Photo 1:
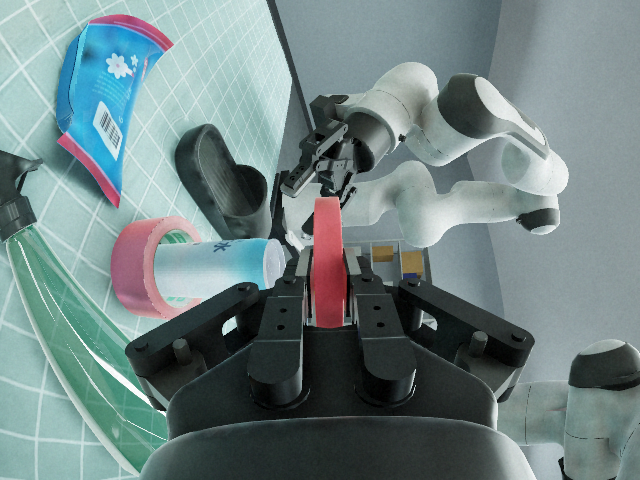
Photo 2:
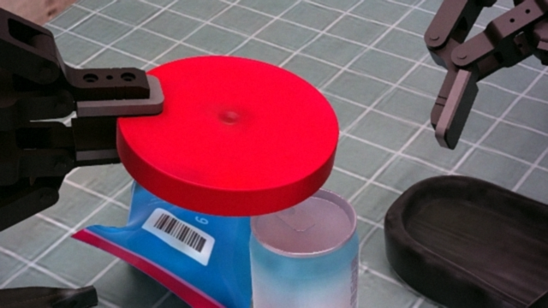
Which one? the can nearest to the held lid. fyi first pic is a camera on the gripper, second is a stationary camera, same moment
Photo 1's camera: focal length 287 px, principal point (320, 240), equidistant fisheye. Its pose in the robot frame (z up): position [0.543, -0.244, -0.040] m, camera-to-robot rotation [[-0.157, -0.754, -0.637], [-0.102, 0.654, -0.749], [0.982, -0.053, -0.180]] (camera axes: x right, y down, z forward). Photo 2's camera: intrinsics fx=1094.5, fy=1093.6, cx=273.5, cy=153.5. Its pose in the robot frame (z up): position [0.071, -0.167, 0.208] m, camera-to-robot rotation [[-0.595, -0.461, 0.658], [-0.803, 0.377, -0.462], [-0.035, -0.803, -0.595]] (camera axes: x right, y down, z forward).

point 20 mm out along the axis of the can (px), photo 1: (300, 267)
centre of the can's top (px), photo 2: (303, 218)
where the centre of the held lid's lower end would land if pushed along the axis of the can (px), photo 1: (261, 270)
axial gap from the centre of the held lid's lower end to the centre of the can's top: 0.0409 m

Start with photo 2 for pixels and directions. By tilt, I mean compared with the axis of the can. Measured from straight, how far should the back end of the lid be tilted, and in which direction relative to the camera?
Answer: 3°, away from the camera

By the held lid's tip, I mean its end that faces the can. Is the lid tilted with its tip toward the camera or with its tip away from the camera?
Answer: It's tilted 3° with its tip away from the camera.
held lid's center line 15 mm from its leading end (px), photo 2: (229, 117)
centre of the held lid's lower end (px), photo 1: (317, 269)

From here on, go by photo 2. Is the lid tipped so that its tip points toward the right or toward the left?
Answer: Its tip points toward the left.

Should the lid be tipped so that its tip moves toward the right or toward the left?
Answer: Its tip should move toward the right.
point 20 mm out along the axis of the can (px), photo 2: (302, 184)

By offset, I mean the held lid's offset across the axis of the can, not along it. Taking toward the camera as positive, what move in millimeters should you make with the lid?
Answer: 5.4 mm

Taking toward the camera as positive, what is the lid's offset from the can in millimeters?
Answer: -5.4 mm
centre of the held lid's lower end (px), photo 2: (226, 144)
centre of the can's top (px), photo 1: (276, 268)
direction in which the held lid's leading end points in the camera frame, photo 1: [-1.00, 0.03, 0.03]
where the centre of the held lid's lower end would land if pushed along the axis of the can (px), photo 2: (231, 215)
